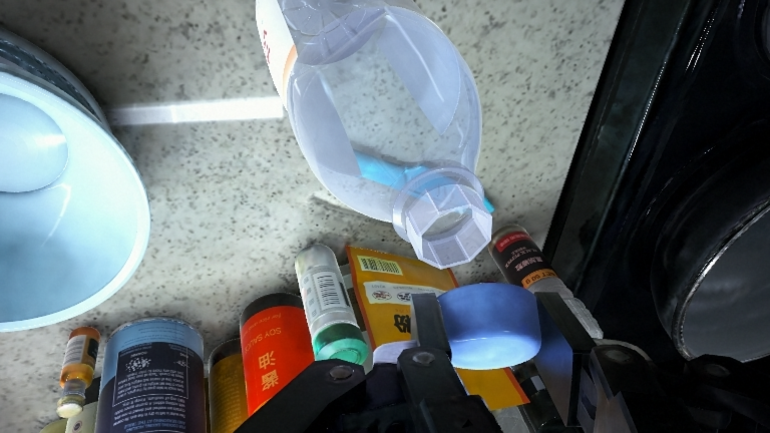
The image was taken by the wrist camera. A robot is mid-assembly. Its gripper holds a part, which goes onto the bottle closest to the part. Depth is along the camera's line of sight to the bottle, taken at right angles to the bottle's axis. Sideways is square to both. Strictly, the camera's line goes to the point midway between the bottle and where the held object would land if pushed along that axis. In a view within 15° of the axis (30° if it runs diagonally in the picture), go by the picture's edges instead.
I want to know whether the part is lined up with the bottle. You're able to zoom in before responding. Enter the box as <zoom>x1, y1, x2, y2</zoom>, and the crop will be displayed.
<zoom>370, 150, 610, 390</zoom>
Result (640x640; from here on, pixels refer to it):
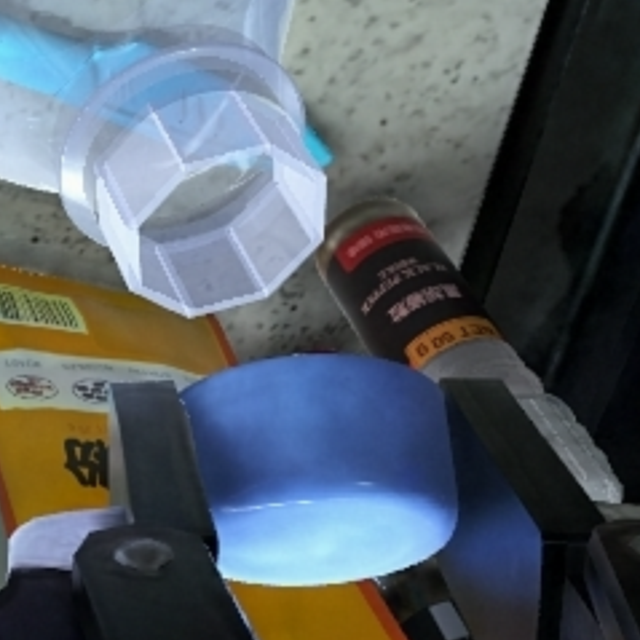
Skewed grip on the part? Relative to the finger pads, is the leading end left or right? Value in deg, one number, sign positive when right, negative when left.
0
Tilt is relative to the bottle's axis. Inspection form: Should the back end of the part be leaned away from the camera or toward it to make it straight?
The back end should be leaned 11° toward the camera.
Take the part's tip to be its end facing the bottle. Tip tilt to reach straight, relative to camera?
11° away from the camera.
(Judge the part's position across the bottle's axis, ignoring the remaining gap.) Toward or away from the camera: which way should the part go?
Toward the camera
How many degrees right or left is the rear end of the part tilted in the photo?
20° left.
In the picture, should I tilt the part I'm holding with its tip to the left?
Yes
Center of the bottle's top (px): [227, 234]
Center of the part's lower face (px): [300, 414]
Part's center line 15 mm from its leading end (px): [315, 542]
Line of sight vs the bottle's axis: 46°
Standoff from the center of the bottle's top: 19.6 mm
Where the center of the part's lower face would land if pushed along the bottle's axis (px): [237, 300]
